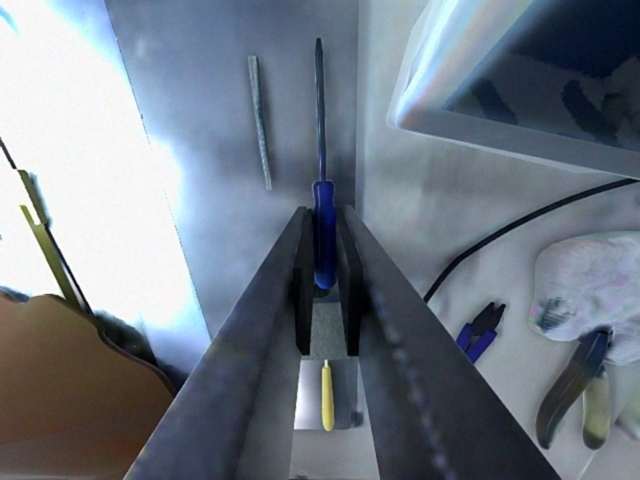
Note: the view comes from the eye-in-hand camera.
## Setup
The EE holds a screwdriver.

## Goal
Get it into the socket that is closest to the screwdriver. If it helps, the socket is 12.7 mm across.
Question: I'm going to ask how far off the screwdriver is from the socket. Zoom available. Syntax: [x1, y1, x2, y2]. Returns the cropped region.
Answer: [270, 200, 390, 320]
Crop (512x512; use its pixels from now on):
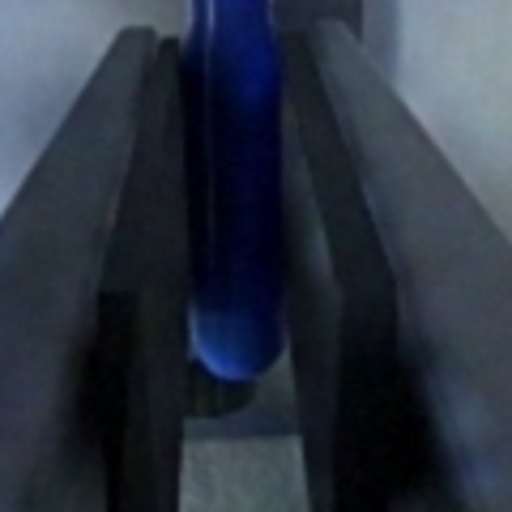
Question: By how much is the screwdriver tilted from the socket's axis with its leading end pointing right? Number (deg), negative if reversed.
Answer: 0
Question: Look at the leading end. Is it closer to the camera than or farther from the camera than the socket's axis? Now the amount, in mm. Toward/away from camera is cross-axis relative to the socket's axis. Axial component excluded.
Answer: Closer, 0.2 mm
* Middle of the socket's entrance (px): [206, 386]
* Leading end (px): [241, 360]
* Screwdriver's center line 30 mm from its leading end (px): [234, 116]
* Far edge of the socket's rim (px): [206, 357]
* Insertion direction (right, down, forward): [0.04, 0.94, 0.33]
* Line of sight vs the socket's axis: 56 degrees
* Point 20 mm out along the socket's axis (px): [198, 232]
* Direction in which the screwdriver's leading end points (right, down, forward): [0.04, 0.94, 0.35]
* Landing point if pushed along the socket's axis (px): [242, 386]
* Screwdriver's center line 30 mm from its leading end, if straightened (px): [234, 114]
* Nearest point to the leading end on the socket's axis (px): [204, 361]
